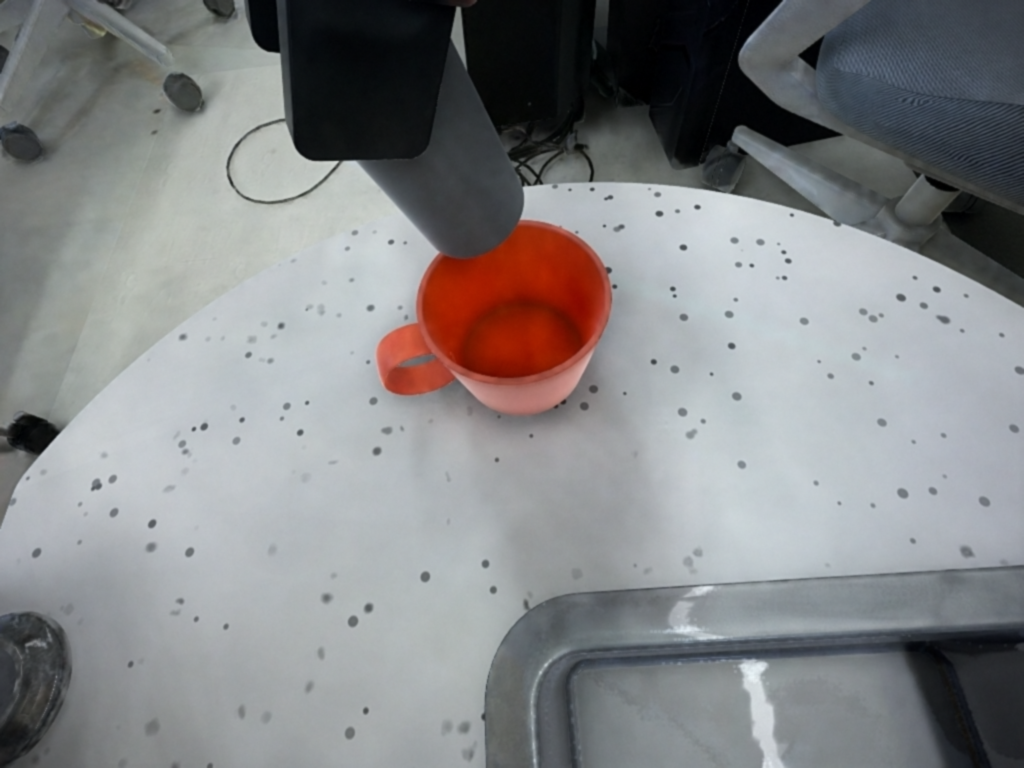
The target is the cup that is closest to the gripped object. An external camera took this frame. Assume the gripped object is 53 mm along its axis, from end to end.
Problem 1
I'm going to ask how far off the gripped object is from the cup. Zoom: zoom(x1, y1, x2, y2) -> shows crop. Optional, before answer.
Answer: zoom(280, 20, 650, 390)
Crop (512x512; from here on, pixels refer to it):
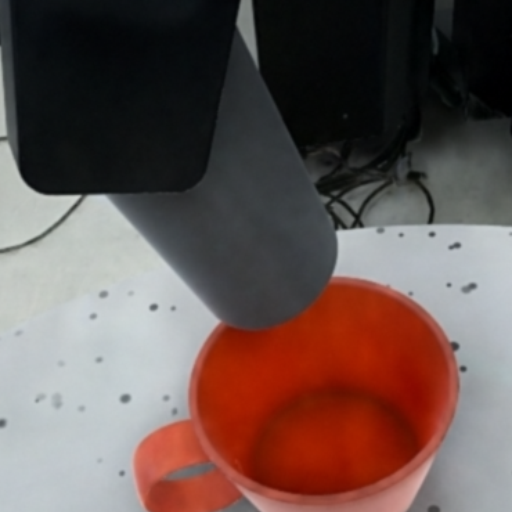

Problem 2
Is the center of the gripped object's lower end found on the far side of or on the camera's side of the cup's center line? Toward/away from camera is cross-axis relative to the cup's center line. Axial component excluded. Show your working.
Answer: Lower end at [270, 268], cup at [321, 380]
Gap along the axis ≈ 22.4 mm
Pushed straight in, it lands at [287, 343]
Its miss has a component of 42.8 px away from the camera
Scale that way ≈ 3.8 px/mm
Offset = 42.8 / 3.8 = 11.3 mm
Answer: far side

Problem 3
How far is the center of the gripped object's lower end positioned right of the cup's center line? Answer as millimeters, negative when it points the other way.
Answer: -5.7

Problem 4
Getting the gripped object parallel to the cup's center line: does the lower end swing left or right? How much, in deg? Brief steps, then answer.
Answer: Lower end at [270, 268]
20 mm back along its center line: [223, 197]
If it were straight, that would be at [251, 179]
The difference has a component of 31.2 px left
At about 6.15 px/mm, that's 31.2 / 6.15 = 5.1 mm
Its upper end leans asin(5.1 / 20) = 15° that way, so its lower end points right
Answer: 15 degrees left

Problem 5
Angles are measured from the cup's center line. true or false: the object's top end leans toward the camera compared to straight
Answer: true

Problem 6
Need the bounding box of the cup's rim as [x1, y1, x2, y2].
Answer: [196, 282, 449, 494]

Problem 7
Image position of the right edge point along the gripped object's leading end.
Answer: [338, 242]

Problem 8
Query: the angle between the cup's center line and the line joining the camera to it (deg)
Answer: 35

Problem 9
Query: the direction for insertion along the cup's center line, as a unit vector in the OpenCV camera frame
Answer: [0.09, 0.42, 0.90]
